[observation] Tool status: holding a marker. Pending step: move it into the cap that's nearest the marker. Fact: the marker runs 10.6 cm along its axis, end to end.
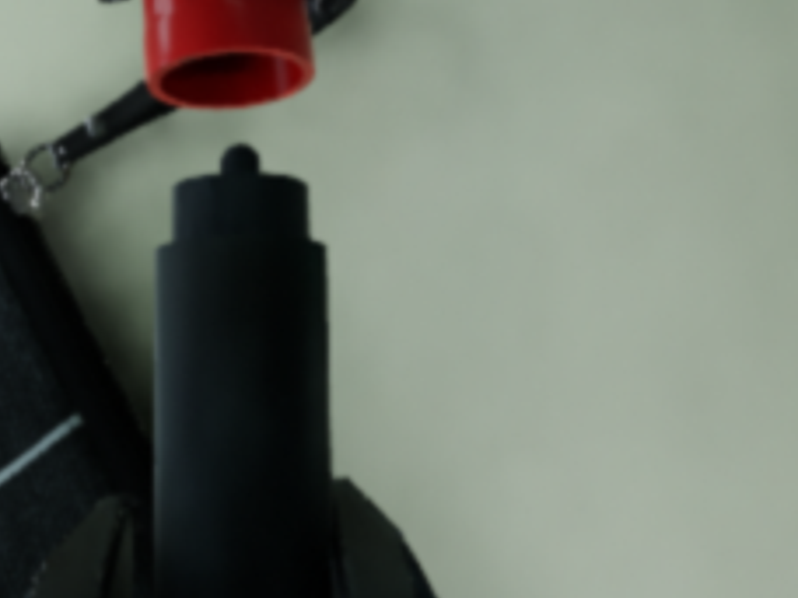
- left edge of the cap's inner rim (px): (158, 86)
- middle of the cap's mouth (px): (231, 80)
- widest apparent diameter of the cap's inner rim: 144 px
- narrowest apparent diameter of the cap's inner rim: 53 px
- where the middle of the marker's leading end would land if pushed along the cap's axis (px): (234, 80)
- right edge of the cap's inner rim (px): (303, 74)
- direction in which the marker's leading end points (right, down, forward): [-0.03, -0.96, 0.27]

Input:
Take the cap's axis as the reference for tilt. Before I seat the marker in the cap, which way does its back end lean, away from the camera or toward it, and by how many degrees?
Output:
Away from the camera, by 3 degrees.

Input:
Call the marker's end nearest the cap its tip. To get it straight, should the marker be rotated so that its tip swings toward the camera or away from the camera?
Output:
Away from the camera

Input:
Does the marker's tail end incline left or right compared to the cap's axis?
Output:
left

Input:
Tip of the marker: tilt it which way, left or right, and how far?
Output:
4° to the left
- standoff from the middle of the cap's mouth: 0.008 m
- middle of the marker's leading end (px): (239, 144)
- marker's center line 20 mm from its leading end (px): (242, 321)
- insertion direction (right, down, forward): [-0.11, -0.94, 0.32]
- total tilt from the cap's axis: 5°
